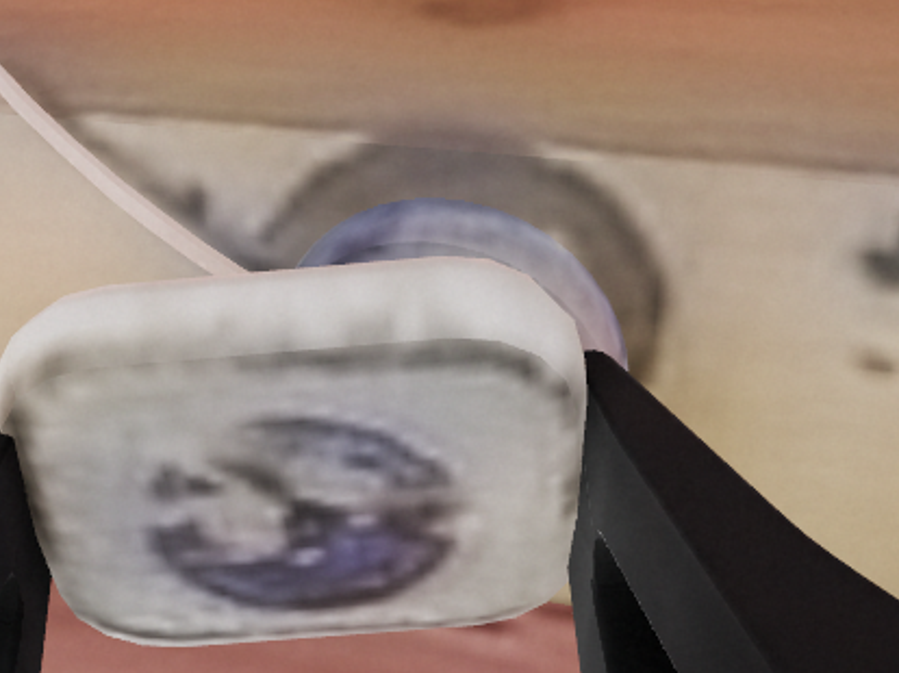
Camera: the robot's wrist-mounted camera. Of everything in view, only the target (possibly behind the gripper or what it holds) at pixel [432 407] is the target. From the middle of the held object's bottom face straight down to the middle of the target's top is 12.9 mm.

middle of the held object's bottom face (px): [303, 411]
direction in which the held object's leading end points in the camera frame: [-0.02, -0.60, 0.80]
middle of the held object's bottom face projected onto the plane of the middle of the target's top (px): [339, 327]
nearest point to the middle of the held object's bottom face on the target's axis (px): [405, 498]

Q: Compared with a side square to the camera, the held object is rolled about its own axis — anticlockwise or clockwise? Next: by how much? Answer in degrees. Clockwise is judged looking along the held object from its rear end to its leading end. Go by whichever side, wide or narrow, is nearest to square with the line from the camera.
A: anticlockwise, 7 degrees

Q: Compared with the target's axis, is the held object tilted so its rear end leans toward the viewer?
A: no

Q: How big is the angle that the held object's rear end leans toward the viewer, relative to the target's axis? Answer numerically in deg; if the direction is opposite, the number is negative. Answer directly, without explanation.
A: -9

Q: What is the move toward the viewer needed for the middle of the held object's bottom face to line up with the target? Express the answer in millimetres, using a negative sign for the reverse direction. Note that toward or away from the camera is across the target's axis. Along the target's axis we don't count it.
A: -4.9

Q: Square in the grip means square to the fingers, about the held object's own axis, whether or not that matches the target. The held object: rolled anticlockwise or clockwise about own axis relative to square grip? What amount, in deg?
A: anticlockwise, 6 degrees

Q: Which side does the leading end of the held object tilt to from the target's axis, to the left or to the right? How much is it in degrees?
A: left, 17 degrees

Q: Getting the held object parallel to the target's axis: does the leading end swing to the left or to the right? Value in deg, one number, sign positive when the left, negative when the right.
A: -17
